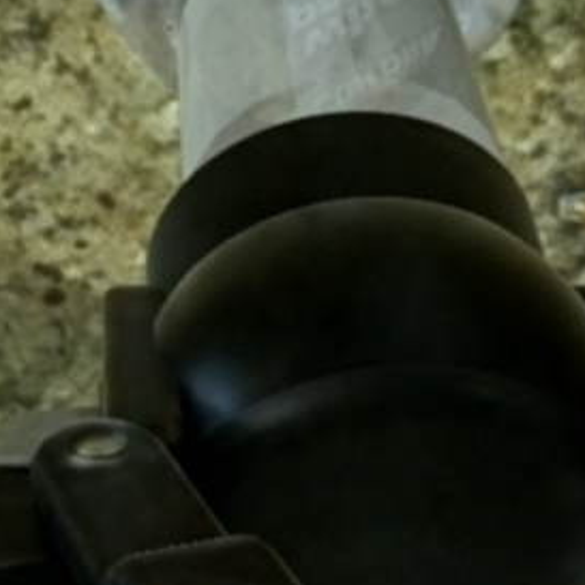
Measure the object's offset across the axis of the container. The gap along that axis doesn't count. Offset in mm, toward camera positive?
1.8 mm

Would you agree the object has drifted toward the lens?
Yes

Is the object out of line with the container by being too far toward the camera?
Yes

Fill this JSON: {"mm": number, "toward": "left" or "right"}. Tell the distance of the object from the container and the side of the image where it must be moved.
{"mm": 2.0, "toward": "right"}

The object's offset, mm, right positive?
-2.0 mm

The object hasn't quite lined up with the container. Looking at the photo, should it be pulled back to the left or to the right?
It should be pulled back to the right.
